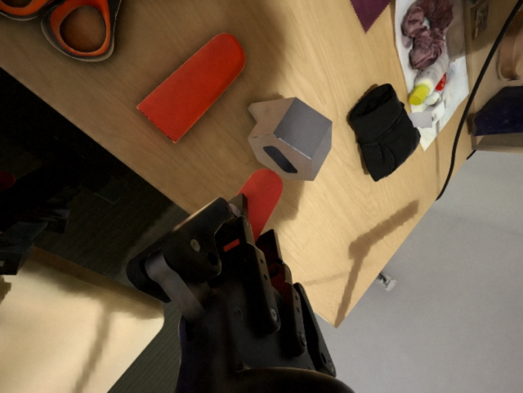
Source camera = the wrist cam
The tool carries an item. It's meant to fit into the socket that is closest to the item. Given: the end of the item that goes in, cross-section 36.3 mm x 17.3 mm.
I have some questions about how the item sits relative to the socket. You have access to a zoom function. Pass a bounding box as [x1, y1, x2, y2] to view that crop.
[160, 130, 330, 300]
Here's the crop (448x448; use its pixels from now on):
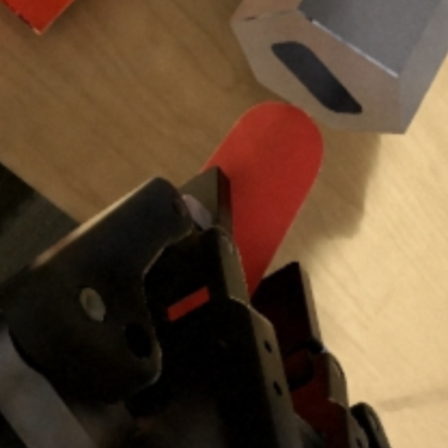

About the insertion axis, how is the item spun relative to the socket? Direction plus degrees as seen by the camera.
CW 8°

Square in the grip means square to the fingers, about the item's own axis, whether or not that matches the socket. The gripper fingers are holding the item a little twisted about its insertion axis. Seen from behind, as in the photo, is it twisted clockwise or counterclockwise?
Clockwise

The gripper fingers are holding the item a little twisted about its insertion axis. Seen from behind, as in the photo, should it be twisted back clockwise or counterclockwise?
Counterclockwise

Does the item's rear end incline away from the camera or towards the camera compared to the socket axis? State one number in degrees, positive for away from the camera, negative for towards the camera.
0

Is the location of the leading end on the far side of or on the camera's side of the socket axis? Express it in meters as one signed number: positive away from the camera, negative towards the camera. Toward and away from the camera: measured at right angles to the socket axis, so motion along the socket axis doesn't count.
0.0049

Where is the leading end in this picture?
(300, 116)

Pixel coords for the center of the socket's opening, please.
(317, 79)

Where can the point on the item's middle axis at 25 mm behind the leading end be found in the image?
(263, 174)

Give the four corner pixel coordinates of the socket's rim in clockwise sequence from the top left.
(264, 44), (302, 40), (368, 114), (329, 112)

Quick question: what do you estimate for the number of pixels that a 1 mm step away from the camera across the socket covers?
1.2

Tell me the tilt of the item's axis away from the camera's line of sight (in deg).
69

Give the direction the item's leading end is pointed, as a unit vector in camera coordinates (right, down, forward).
[0.52, -0.82, 0.25]

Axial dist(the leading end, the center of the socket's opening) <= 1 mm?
No

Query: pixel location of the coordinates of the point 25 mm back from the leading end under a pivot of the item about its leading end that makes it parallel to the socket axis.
(265, 175)

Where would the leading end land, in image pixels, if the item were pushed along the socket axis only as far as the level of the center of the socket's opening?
(317, 86)

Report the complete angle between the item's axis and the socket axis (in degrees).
2
